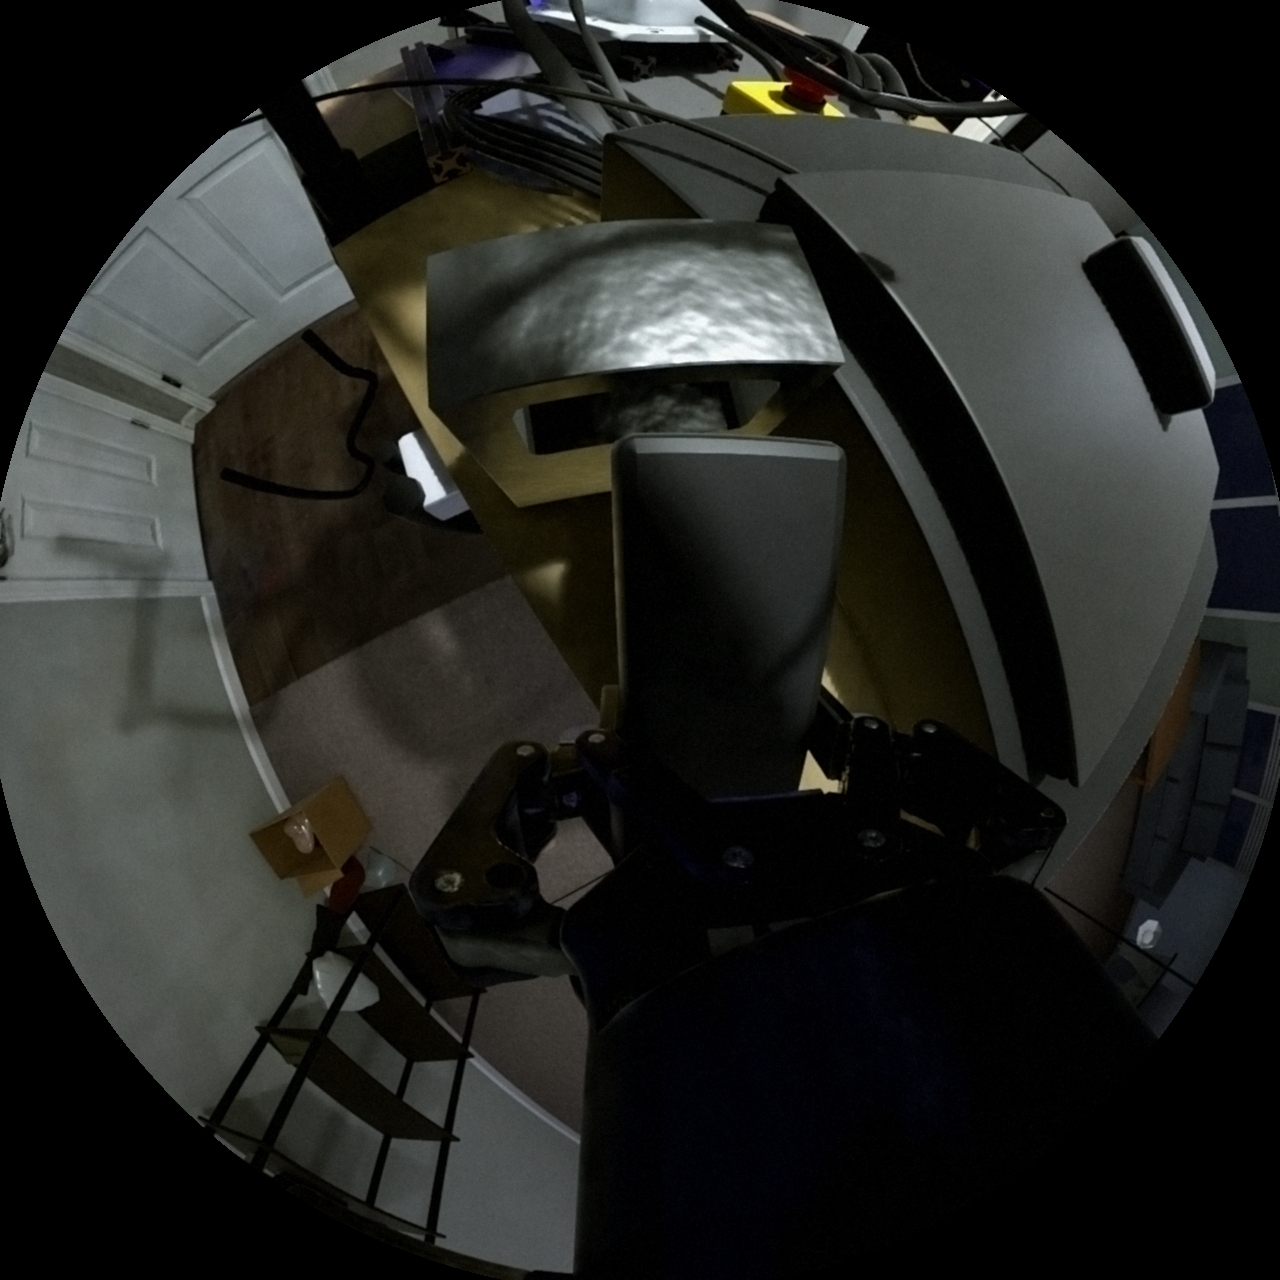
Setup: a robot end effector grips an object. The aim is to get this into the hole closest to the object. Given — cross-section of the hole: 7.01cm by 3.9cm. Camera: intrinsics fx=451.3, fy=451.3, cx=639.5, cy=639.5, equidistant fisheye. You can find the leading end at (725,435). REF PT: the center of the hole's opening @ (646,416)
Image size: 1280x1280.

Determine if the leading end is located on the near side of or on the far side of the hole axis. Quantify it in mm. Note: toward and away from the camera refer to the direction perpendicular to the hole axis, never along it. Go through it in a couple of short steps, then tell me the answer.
Leading end at (725,435), hole at (646,416)
Gap along the axis ≈ 8.2 mm
Pushed straight in, it lands at (720,410)
Its miss has a component of 7.5 px to the far side
Scale that way ≈ 1.24 px/mm
Offset = 7.5 / 1.24 = 6.0 mm
Answer: far side, 6.0 mm
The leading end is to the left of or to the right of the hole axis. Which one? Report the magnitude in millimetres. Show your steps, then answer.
Leading end at (725,435), hole at (646,416)
Gap along the axis ≈ 8.2 mm
Pushed straight in, it lands at (720,410)
Its miss has a component of 73.7 px right
Scale that way ≈ 3.51 px/mm
Offset = 73.7 / 3.51 = 21.0 mm
Answer: right, 21.0 mm
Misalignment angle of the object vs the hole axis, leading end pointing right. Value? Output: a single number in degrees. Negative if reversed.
11
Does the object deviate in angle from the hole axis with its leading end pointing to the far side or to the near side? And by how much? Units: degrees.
near side, 17 degrees
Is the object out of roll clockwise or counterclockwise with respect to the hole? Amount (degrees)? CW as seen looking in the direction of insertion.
counterclockwise, 1 degree
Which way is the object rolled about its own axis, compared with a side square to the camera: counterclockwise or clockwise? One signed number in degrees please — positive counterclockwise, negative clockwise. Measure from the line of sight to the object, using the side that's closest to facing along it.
-16
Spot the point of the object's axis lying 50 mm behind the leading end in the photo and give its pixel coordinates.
(722,599)
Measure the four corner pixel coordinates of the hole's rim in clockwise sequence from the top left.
(508,409), (787,379), (743,429), (531,457)
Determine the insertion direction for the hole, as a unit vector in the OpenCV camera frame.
[-0.17, -0.98, -0.10]
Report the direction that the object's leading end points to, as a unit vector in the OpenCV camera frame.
[-0.02, -0.91, -0.41]
